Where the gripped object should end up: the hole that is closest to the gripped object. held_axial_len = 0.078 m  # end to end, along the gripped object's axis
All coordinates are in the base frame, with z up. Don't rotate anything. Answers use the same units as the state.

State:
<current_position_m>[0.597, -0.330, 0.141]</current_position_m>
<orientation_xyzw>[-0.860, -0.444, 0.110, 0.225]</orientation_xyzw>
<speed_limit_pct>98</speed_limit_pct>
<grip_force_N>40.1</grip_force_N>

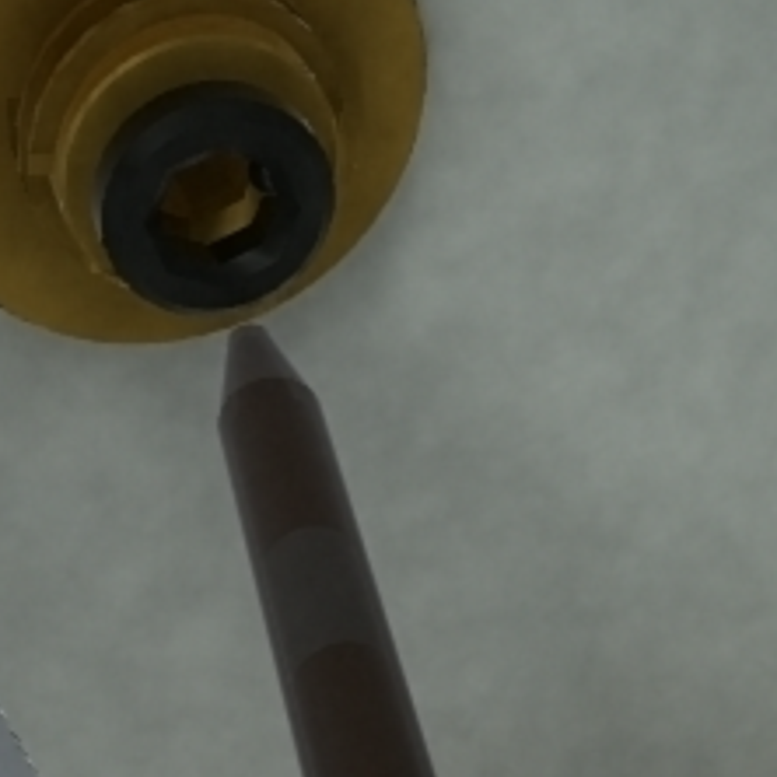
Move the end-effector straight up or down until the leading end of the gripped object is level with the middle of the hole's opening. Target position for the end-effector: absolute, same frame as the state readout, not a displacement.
[0.597, -0.330, 0.138]

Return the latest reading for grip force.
40.1 N
